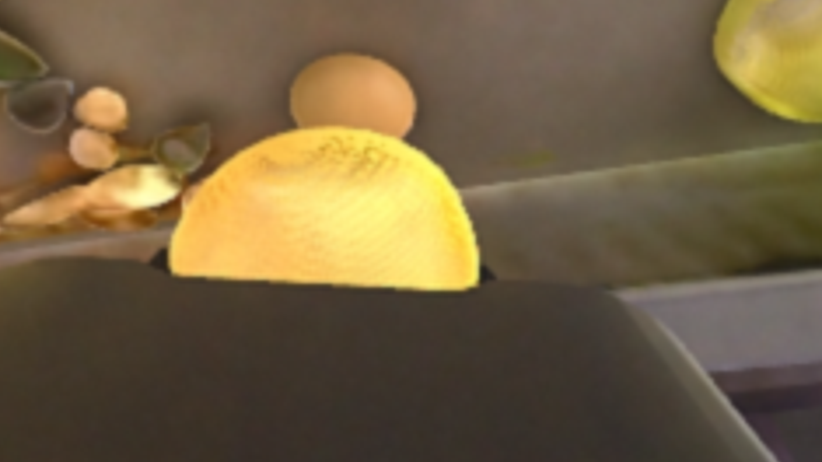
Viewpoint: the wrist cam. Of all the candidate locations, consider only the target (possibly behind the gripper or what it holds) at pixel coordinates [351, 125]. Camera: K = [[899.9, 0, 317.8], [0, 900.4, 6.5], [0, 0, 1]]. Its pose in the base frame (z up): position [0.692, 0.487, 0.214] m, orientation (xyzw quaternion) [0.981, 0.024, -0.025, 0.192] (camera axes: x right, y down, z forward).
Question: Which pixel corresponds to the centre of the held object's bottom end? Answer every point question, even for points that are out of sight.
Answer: (328, 282)

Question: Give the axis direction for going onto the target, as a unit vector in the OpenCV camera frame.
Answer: [0.06, -0.38, 0.92]

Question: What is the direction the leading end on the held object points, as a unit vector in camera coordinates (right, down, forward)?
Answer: [0.04, -0.30, 0.95]

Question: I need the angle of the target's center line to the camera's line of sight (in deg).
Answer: 29.6 deg

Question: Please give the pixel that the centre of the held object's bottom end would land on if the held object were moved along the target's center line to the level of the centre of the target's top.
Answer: (342, 97)

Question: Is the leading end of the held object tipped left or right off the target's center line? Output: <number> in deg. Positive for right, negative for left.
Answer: -0.8

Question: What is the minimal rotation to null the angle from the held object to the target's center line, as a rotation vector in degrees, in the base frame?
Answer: [4, -1, 0]

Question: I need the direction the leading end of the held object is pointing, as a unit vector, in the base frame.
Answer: [-0.01, -0.08, -1.00]

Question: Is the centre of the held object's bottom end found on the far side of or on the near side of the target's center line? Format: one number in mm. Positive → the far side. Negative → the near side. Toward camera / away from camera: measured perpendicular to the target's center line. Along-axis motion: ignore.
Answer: -7.8

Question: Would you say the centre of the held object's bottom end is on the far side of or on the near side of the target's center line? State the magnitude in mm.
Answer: Near side, 7.8 mm

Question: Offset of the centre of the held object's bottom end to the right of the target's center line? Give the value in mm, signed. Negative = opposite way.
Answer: -2.9

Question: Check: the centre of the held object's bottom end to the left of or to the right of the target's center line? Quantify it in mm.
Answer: Left, 2.9 mm

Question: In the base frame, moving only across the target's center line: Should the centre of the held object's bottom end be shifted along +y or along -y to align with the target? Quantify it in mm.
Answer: -y, 7.8 mm

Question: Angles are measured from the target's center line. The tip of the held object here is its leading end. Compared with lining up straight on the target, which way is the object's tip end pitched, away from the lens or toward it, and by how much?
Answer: Away from the lens, 4.4°

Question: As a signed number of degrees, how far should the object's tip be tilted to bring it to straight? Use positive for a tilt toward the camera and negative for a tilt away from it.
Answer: +4.4°

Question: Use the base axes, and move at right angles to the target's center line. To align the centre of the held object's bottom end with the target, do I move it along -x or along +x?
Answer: +x
